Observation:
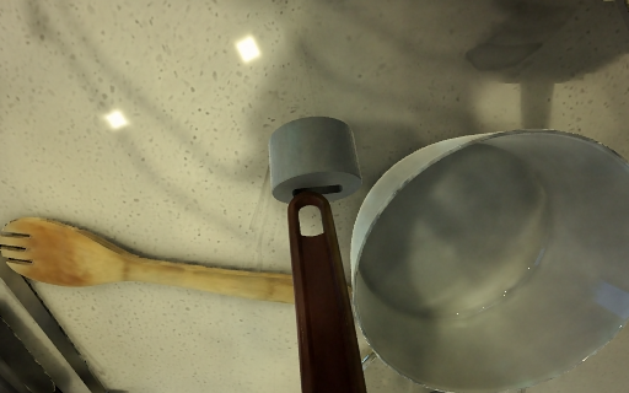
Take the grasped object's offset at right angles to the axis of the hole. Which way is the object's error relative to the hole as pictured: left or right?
Left
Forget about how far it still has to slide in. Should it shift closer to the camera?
No
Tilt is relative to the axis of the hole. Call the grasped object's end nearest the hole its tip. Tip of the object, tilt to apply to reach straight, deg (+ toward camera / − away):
14°
